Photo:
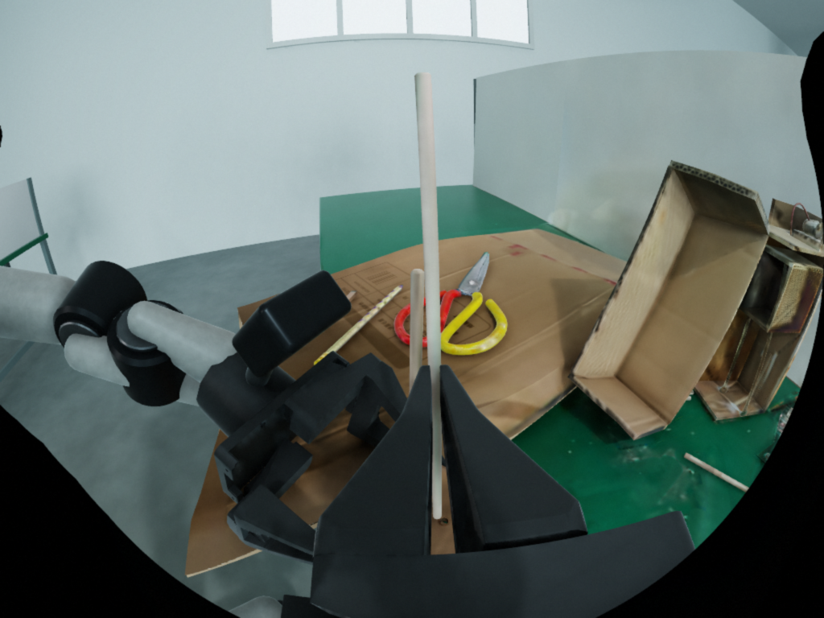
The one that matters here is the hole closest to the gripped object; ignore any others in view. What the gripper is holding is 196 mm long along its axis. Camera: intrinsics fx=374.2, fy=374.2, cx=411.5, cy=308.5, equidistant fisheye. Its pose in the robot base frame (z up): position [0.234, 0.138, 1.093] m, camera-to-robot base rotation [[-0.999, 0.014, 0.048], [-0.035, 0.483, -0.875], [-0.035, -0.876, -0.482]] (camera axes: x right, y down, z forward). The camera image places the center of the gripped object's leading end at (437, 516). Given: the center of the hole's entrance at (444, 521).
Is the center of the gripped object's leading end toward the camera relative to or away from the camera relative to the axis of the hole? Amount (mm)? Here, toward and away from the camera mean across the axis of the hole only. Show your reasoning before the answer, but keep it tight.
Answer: Bottom at (437, 516), hole at (444, 521)
Gap along the axis ≈ 2.6 mm
Pushed straight in, it lands at (437, 518)
Its miss has a component of 2.7 px away from the camera
Scale that way ≈ 1.55 px/mm
Offset = 2.7 / 1.55 = 1.7 mm
Final answer: 1.7 mm away
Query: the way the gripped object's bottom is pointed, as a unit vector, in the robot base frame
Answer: [-0.02, 0.00, -1.00]
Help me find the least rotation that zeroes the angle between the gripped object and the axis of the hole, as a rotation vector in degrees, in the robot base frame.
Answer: [0, -1, 0]
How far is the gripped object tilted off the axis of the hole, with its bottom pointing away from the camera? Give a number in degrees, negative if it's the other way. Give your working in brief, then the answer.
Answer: Bottom at (437, 516)
50 mm back along its center line: (436, 460)
If it were straight, that would be at (438, 461)
The difference has a component of 0.2 px away from the camera
At about 1.76 px/mm, that's 0.2 / 1.76 = 0.1 mm
Its back end leans asin(0.1 / 50) = 0° that way
Final answer: 0
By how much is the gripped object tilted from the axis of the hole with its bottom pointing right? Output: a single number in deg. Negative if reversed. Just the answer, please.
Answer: 1
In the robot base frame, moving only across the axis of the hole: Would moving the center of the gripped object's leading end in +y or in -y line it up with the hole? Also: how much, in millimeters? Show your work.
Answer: Move right ≈ 3.8 mm, along [-1.00, 0.05, 0.00]
Move away from the camera ≈ -1.7 mm, along [-0.05, -1.00, 0.00]
y: 3.8 × 0.05 + -1.7 × -1.0 = 1.9 mm
Final answer: 1.9 mm +y
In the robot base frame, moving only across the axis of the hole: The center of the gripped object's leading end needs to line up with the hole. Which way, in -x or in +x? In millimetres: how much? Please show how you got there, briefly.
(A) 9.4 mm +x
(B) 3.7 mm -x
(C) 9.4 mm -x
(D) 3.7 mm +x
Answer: Move right ≈ 3.8 mm, along [-1.00, 0.05, 0.00]
Move away from the camera ≈ -1.7 mm, along [-0.05, -1.00, 0.00]
x: 3.8 × -1.0 + -1.7 × -0.05 = -3.7 mm
Final answer: B
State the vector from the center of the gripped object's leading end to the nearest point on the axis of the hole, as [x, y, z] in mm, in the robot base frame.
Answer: [-3.7, 1.9, 0.0]
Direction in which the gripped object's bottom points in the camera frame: [0.05, 0.88, 0.48]
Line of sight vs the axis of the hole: 29 degrees
